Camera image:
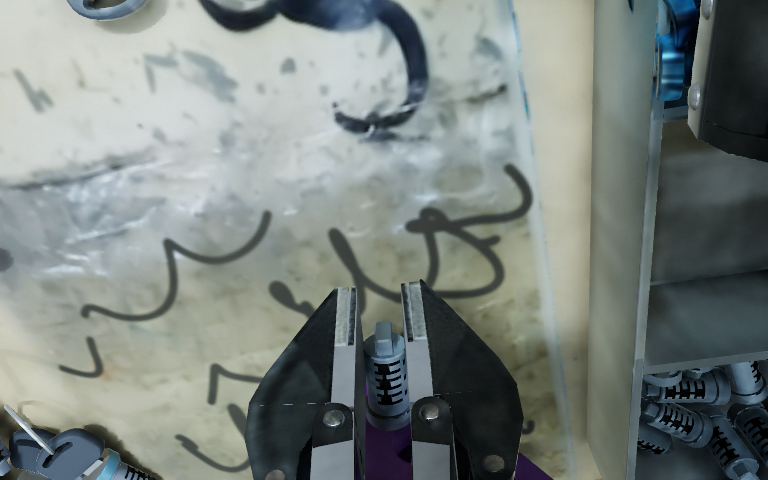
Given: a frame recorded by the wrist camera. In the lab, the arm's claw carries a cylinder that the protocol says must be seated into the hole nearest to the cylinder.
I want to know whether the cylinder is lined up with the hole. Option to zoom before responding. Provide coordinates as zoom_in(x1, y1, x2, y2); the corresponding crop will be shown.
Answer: zoom_in(260, 230, 510, 480)
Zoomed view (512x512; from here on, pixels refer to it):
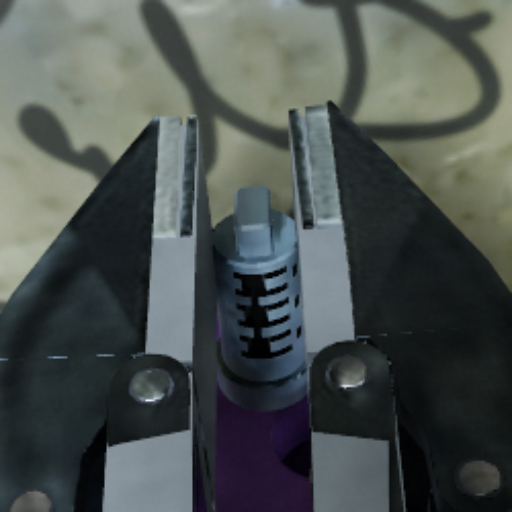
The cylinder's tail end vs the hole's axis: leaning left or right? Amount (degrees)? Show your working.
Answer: Leading end at (266, 373)
30 mm back along its center line: (253, 211)
If it were straight, that would be at (247, 210)
The difference has a component of 5.7 px right
At about 7.48 px/mm, that's 5.7 / 7.48 = 0.8 mm
Its tail end leans asin(0.8 / 30) = 2° that way, so its leading end points left
=> right, 2 deg
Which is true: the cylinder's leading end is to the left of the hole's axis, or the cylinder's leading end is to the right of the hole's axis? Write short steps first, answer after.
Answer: Leading end at (266, 373), hole at (325, 433)
Gap along the axis ≈ 19.0 mm
Pushed straight in, it lands at (277, 463)
Its miss has a component of 50.8 px left
Scale that way ≈ 6.39 px/mm
Offset = 50.8 / 6.39 = 7.9 mm
=> left
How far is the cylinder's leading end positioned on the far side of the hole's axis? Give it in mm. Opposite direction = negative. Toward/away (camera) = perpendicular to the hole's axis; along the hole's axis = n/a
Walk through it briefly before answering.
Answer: Leading end at (266, 373), hole at (325, 433)
Gap along the axis ≈ 19.0 mm
Pushed straight in, it lands at (277, 463)
Its miss has a component of 25.0 px to the near side
Scale that way ≈ 5.18 px/mm
Offset = 25.0 / 5.18 = 4.8 mm
=> -4.8
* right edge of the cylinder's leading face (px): (316, 369)
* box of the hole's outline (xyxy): [271, 391, 380, 479]
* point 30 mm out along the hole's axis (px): (312, 288)
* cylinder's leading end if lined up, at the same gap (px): (317, 344)
